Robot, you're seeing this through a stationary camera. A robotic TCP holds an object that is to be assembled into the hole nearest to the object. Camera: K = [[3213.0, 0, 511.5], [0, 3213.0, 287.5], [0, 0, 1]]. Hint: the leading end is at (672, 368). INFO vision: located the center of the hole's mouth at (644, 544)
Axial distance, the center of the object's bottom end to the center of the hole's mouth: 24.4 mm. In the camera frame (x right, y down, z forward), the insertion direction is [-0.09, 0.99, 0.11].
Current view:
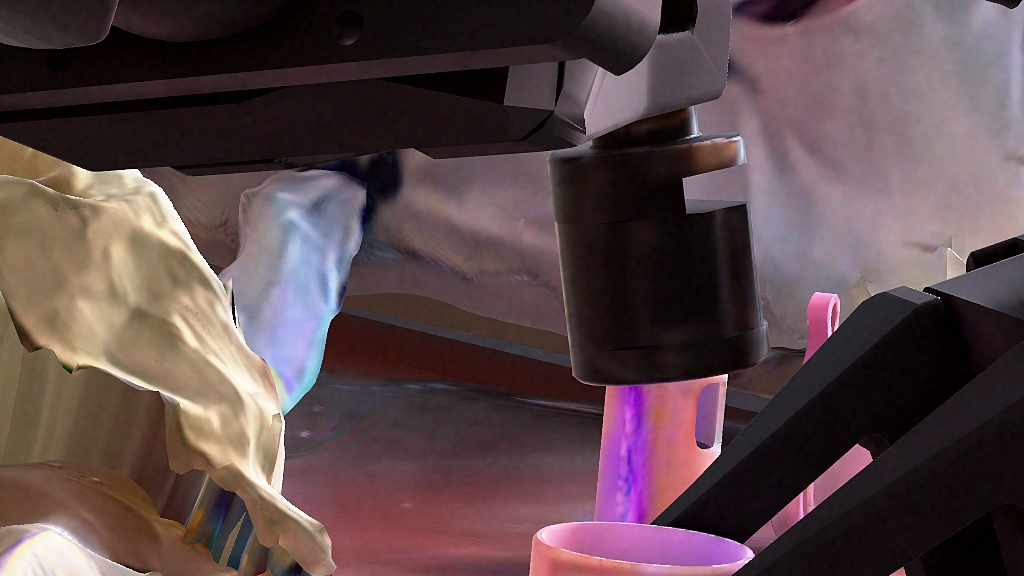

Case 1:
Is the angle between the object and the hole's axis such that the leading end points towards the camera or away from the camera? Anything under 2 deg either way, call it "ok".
ok
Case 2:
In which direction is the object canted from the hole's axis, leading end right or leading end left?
right
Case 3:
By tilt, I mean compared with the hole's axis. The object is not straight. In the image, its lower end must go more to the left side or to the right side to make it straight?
left
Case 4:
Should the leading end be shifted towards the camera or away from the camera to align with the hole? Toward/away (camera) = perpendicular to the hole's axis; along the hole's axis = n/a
towards
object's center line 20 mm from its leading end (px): (655, 224)
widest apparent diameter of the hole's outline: 200 px
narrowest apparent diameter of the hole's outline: 37 px
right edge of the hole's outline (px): (746, 553)
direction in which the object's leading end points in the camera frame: [0.12, 0.99, 0.11]
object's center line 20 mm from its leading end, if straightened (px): (685, 224)
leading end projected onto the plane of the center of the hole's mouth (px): (655, 543)
